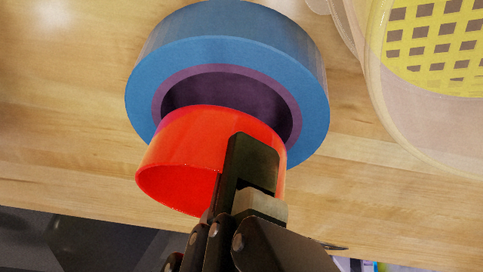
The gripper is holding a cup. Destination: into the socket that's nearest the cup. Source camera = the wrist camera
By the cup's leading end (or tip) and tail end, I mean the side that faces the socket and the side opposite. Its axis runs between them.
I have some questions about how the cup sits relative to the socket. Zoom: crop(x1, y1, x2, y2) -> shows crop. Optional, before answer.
crop(120, 0, 360, 240)
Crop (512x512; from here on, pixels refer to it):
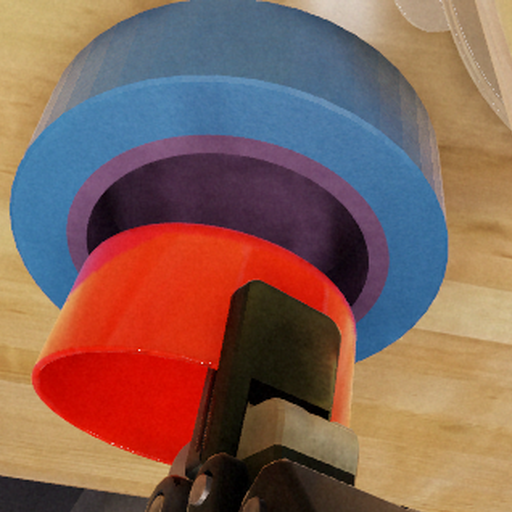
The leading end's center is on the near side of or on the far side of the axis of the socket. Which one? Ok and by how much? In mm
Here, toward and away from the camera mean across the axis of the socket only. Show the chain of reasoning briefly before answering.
Leading end at [222, 296], socket at [226, 263]
Gap along the axis ≈ 8.2 mm
Pushed straight in, it lands at [226, 271]
Its miss has a component of 7.8 px to the far side
Scale that way ≈ 2.55 px/mm
Offset = 7.8 / 2.55 = 3.1 mm
Answer: far side, 3.1 mm
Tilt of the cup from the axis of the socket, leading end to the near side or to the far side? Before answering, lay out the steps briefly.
If it were straight, the cup would be seen about 51° from end-on
It's seen about 61° from end-on
Its tail end leans 61 - 51 = 10° to the far side, so its leading end points to the near side
Answer: near side
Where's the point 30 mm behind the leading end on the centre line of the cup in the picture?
[193, 405]
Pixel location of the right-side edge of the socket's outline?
[364, 285]
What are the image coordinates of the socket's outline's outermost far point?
[214, 344]
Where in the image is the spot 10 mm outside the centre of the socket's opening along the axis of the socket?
[221, 293]
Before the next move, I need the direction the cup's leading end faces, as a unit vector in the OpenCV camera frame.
[0.20, -0.84, 0.50]
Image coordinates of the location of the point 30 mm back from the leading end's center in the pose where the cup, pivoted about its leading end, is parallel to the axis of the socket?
[206, 398]
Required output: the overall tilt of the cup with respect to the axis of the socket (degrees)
11°
